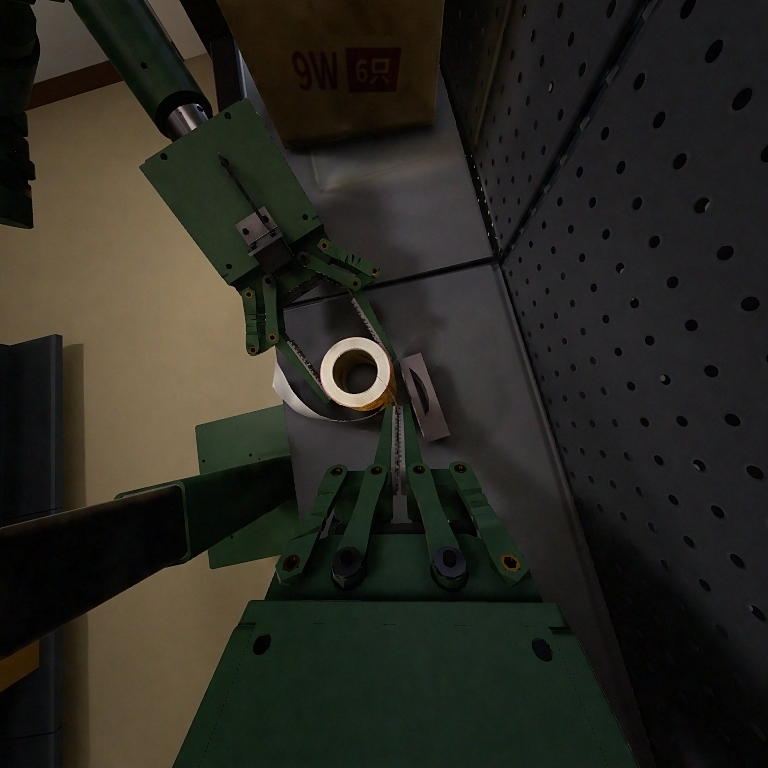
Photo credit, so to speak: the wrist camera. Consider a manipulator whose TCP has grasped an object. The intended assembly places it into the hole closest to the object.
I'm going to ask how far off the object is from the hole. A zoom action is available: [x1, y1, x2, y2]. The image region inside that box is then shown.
[330, 340, 470, 480]
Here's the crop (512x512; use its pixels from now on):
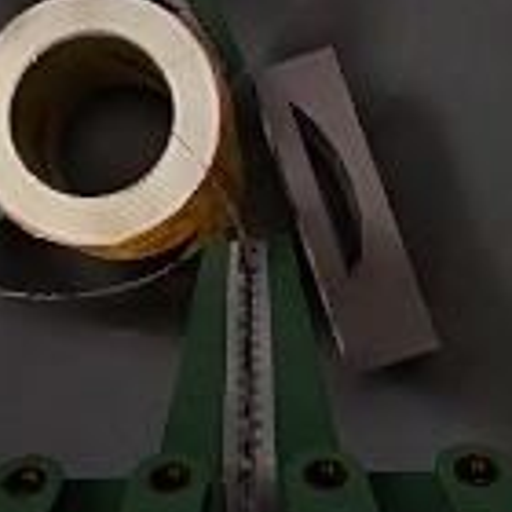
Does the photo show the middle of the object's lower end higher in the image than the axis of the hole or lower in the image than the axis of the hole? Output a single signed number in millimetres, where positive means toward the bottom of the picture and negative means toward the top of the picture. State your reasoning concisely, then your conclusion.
Leading end at (233, 242), hole at (336, 187)
Gap along the axis ≈ 19.4 mm
Pushed straight in, it lands at (237, 248)
Its miss has a component of 60.0 px toward the bottom of the picture
Scale that way ≈ 3.79 px/mm
Offset = 60.0 / 3.79 = 15.8 mm
=> 15.8
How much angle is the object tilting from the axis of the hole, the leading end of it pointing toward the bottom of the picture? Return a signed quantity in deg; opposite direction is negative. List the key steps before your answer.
Leading end at (233, 242)
50 mm back along its center line: (223, 243)
If it were straight, that would be at (217, 223)
The difference has a component of 19.8 px toward the bottom of the picture
At about 5.15 px/mm, that's 19.8 / 5.15 = 3.8 mm
Its top leans asin(3.8 / 50) = 4° that way, so its leading end points toward the top of the picture
=> -4
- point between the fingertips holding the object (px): (250, 289)
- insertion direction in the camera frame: [0.09, 0.16, 0.98]
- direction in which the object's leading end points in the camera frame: [0.07, 0.08, 0.99]
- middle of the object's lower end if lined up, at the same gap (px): (339, 177)
